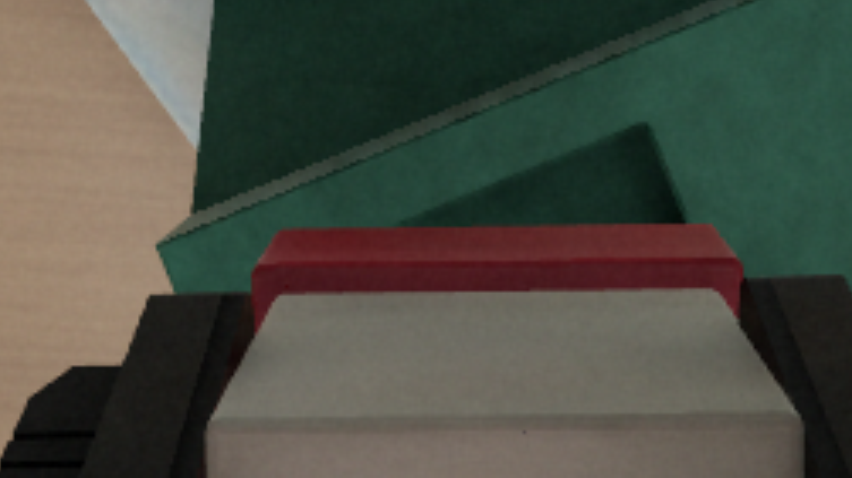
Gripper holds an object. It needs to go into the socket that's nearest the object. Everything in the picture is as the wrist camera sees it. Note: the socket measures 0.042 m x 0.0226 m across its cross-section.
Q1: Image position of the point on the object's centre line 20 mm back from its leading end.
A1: (498, 380)
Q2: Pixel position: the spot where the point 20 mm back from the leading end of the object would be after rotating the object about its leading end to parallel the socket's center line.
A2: (497, 375)
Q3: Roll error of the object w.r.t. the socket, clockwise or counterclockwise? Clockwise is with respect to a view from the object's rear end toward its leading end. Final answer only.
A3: clockwise
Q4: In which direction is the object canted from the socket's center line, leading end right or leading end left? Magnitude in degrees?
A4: 0°
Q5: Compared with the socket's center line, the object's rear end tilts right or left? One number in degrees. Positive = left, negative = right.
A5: 0
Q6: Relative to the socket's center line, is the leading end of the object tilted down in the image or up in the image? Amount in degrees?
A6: 1° up
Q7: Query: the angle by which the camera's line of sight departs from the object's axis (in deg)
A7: 10
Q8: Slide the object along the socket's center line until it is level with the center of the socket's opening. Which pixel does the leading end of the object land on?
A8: (496, 281)
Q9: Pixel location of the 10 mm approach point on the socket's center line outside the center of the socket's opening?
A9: (497, 321)
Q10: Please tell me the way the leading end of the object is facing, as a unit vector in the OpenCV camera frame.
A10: [0.02, 0.02, 1.00]
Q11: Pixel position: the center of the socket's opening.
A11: (496, 305)
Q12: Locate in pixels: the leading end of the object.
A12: (496, 332)
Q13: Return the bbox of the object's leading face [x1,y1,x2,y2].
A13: [275, 222, 719, 442]
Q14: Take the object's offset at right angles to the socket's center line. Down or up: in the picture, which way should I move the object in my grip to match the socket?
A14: down
